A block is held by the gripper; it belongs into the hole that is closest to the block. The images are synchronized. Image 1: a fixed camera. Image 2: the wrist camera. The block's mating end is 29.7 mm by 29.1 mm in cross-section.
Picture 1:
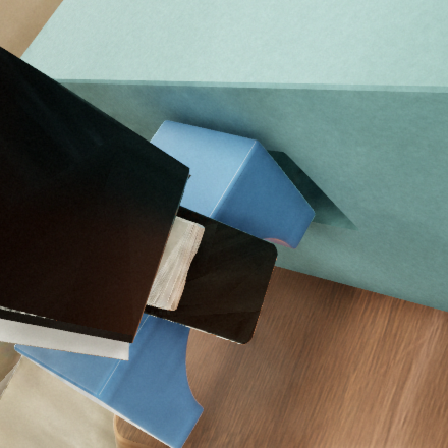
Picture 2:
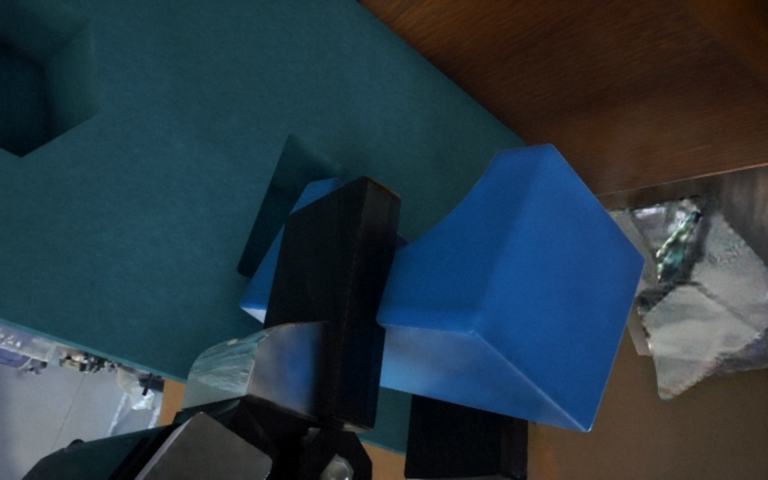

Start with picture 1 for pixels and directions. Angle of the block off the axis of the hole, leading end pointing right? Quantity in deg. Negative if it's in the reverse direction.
-0.2
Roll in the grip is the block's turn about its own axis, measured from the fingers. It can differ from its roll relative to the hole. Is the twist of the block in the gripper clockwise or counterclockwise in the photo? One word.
clockwise
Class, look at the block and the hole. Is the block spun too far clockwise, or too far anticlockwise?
clockwise
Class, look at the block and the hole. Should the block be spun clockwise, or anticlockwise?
anticlockwise
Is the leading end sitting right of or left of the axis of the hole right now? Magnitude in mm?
left, 10 mm
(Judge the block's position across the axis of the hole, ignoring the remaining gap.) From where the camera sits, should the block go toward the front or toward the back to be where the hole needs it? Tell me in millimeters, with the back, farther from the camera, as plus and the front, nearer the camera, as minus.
+3 mm
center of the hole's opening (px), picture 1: [278, 186]
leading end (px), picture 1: [241, 165]
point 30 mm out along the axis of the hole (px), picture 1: [212, 297]
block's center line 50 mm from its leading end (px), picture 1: [124, 358]
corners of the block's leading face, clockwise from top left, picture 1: [164, 117], [259, 138], [317, 213], [225, 187]
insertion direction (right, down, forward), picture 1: [0.50, -0.80, 0.32]
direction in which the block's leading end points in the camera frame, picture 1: [0.50, -0.80, 0.32]
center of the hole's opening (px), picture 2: [321, 231]
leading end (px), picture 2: [324, 280]
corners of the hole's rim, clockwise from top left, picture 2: [289, 131], [393, 198], [351, 325], [234, 271]
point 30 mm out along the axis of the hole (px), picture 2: [419, 224]
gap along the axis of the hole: 1 mm
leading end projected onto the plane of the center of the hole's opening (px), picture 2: [320, 280]
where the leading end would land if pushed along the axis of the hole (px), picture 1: [244, 160]
